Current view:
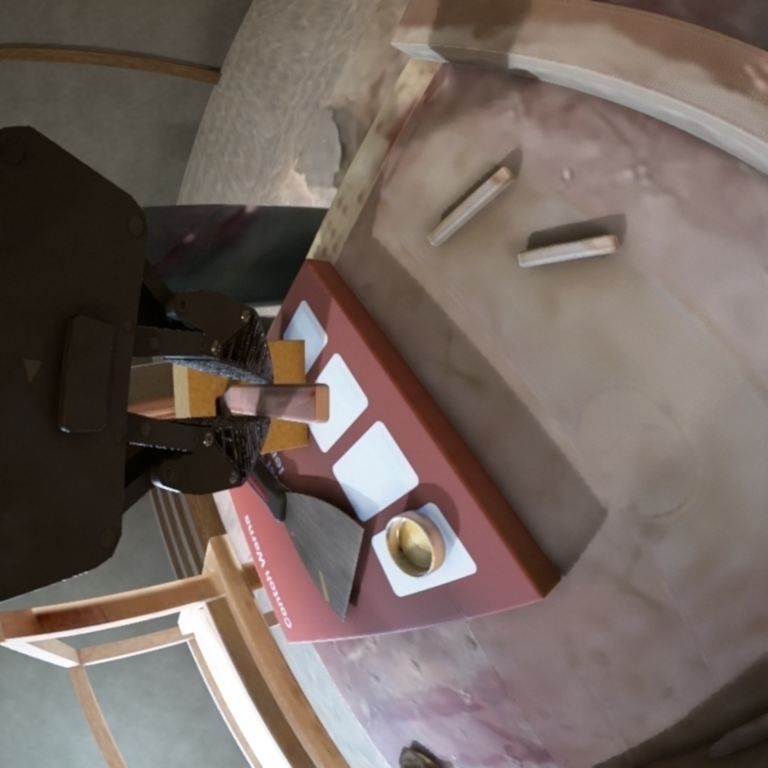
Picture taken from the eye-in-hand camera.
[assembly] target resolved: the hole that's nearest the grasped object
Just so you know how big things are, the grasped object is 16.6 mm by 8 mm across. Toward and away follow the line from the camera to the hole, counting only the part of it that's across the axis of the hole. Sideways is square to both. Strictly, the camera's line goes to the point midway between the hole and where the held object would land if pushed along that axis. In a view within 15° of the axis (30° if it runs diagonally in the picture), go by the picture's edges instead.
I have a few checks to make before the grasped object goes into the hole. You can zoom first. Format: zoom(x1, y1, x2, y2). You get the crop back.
zoom(190, 350, 290, 450)
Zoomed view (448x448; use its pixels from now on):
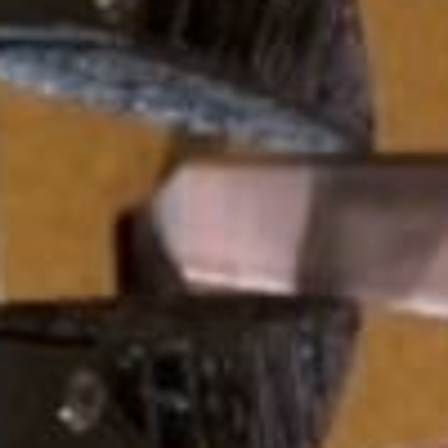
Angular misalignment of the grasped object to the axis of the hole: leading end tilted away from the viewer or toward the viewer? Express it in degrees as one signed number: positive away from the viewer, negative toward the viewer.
2
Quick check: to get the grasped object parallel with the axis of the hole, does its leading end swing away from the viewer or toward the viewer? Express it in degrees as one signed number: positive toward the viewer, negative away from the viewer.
2
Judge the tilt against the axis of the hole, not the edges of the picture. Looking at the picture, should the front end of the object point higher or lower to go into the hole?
higher
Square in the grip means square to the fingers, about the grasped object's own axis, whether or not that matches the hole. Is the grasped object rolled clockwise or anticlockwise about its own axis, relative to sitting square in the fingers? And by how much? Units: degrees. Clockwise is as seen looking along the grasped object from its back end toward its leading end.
Anticlockwise, 4°
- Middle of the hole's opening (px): [151, 273]
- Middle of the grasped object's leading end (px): [155, 213]
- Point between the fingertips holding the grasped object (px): [333, 224]
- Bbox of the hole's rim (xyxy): [114, 206, 187, 339]
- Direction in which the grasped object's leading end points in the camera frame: [-0.67, 0.01, 0.74]
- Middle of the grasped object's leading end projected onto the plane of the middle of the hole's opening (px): [153, 213]
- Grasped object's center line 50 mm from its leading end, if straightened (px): [289, 256]
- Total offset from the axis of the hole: 8.9 mm
